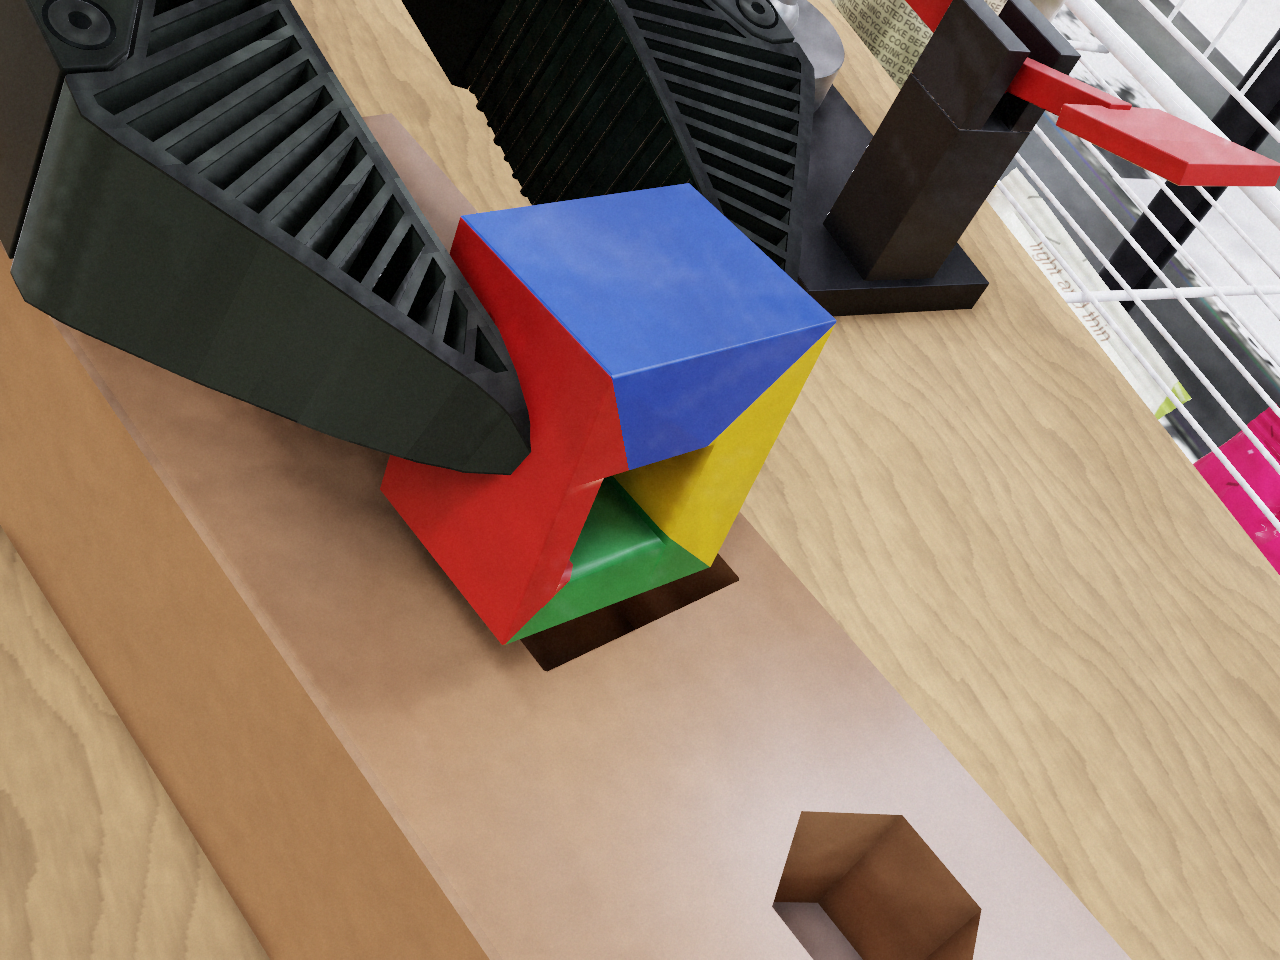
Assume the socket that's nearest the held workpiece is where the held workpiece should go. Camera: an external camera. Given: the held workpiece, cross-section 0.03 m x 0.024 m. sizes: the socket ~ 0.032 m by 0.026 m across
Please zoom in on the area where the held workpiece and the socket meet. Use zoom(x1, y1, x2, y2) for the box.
zoom(30, 20, 770, 760)
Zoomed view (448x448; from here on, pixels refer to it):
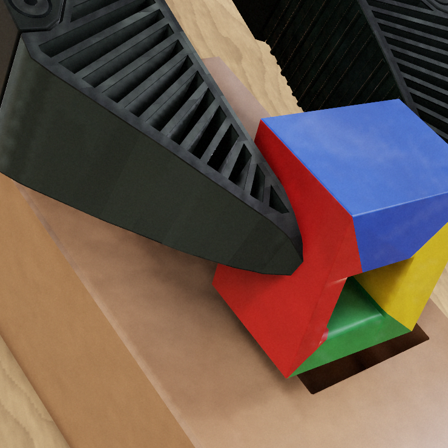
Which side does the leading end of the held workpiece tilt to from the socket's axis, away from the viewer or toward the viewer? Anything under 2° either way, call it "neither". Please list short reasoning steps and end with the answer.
Leading end at (314, 308)
30 mm back along its center line: (366, 180)
If it were straight, that would be at (374, 191)
The difference has a component of 6.8 px away from the viewer
At about 3.73 px/mm, that's 6.8 / 3.73 = 1.8 mm
Its back end leans asin(1.8 / 30) = 3° that way, so its leading end points toward the viewer
Answer: Toward
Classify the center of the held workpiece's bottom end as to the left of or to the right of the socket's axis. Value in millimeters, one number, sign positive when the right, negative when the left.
-4.1
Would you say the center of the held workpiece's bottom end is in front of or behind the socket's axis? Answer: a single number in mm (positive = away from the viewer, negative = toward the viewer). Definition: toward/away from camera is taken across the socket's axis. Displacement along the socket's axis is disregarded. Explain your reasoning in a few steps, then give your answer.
Leading end at (314, 308), socket at (334, 316)
Gap along the axis ≈ 8.7 mm
Pushed straight in, it lands at (299, 337)
Its miss has a component of 35.1 px toward the viewer
Scale that way ≈ 3.75 px/mm
Offset = 35.1 / 3.75 = 9.4 mm
Answer: -9.4
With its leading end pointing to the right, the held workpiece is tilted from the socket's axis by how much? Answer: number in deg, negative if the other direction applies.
4
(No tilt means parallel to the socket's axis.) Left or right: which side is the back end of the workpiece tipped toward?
Left
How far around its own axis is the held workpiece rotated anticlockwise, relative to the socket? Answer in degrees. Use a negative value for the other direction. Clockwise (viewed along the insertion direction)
-3
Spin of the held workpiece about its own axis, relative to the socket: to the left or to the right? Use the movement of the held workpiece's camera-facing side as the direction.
Left
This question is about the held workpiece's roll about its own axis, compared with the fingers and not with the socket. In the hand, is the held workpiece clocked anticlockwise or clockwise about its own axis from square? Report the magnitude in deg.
0°
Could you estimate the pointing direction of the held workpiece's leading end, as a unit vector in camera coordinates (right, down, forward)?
[-0.32, 0.71, 0.62]
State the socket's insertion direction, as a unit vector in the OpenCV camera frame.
[-0.36, 0.65, 0.67]
